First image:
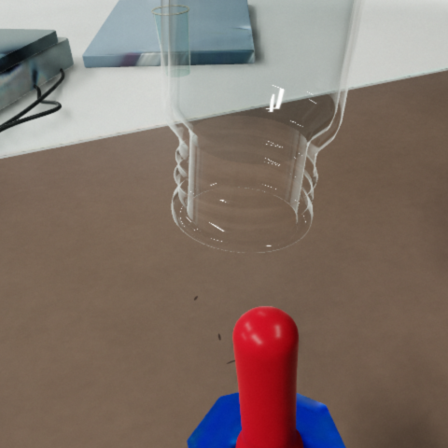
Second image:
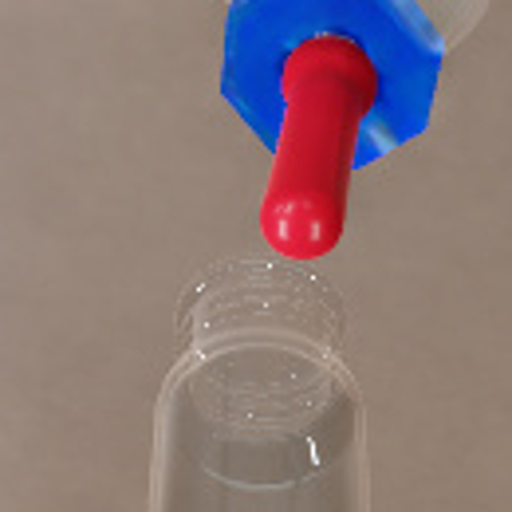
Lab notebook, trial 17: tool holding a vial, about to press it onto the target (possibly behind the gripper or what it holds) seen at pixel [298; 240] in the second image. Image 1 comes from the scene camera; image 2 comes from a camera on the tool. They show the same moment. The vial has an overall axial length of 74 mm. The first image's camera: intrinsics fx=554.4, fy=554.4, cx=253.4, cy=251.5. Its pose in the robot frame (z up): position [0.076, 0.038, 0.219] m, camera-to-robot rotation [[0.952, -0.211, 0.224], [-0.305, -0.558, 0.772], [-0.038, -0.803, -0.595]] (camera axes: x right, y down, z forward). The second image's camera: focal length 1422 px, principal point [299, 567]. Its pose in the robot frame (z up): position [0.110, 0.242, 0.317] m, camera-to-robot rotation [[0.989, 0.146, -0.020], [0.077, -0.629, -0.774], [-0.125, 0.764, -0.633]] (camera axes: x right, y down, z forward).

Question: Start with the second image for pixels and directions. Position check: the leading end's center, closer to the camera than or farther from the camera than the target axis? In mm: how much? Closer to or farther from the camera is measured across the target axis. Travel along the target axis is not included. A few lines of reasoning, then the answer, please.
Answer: The second image: leading end at [261, 317], target at [298, 240]
The first image: leading end at [241, 216], target at [265, 316]
Let g be the gap along the axis, d the offset away from the second image's camera, and s the offset to the right in the second image
s ≈ -2.8 mm
In the second image it looks 11.1 mm out along the axis: 0.62 g + 0.79 d + 0.01 s = 11.1
In the first image it looks 16.9 mm out along the axis: 0.73 g - 0.67 d + 0.14 s = 16.9
Solving: g = 21.3 mm, d = -2.6 mm
So: closer, 2.6 mm
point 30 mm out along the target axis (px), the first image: [260, 175]
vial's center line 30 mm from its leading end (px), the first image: [259, 28]
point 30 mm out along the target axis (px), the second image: [269, 378]
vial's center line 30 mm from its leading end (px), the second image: [259, 481]
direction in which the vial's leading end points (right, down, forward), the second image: [-0.01, -0.78, 0.62]
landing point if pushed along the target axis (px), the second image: [282, 222]
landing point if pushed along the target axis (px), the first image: [247, 310]

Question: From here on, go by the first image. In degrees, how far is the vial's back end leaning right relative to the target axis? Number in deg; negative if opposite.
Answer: 8

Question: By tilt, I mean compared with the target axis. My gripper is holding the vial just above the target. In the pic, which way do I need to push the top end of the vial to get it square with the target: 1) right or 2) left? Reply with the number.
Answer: 2

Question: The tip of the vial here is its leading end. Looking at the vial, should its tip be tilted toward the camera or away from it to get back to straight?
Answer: away

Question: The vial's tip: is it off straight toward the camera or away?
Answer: Toward, by 2°.
